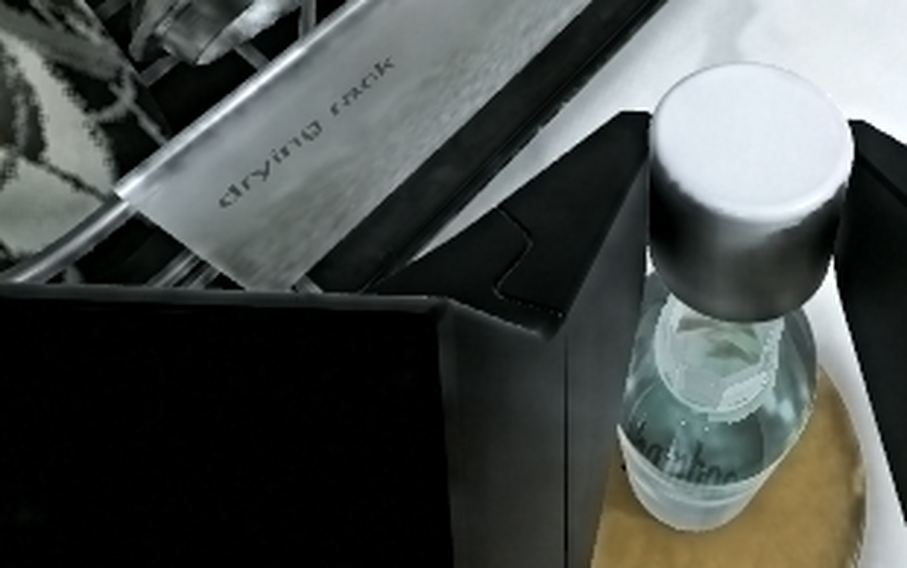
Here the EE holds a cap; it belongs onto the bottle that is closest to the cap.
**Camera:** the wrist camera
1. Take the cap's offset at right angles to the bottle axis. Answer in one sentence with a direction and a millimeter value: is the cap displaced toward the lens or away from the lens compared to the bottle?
It is displaced 4.8 mm away from the lens.
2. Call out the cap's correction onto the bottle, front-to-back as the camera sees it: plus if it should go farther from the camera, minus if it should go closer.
-4.8 mm
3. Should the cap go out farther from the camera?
No
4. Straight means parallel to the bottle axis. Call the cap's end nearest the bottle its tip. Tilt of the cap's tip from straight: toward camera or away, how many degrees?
Toward, 14°
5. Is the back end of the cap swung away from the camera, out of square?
Yes
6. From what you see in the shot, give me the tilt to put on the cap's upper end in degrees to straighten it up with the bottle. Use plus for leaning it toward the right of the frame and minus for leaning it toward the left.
3°
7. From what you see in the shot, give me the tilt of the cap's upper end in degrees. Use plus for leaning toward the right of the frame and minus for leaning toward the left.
-3°
